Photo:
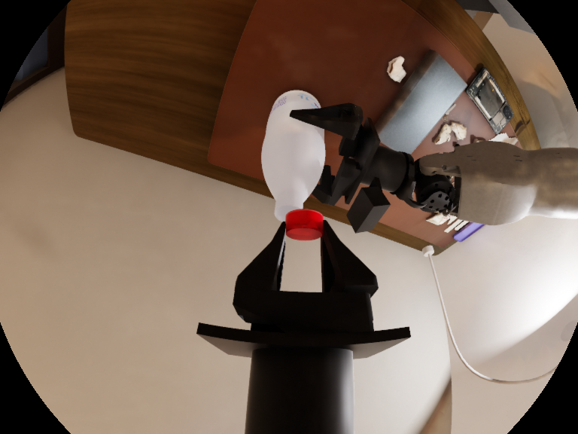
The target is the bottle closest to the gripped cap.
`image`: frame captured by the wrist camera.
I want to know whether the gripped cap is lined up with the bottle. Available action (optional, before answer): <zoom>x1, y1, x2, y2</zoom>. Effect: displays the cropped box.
<zoom>240, 160, 350, 270</zoom>
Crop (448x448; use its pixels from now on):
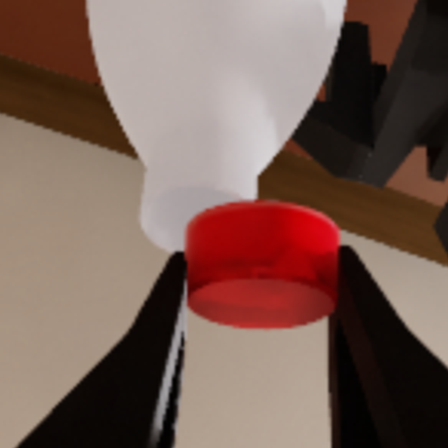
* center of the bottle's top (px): (197, 222)
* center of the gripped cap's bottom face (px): (262, 234)
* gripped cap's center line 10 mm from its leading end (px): (261, 280)
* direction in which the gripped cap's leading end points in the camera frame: [0.05, -0.91, 0.42]
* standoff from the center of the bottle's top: 7.1 mm
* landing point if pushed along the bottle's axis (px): (262, 207)
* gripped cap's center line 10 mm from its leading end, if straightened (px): (261, 273)

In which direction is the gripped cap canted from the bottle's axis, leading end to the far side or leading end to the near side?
near side

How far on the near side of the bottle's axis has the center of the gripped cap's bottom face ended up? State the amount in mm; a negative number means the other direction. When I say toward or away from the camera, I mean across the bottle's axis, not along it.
+5.6
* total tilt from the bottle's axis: 15.0°
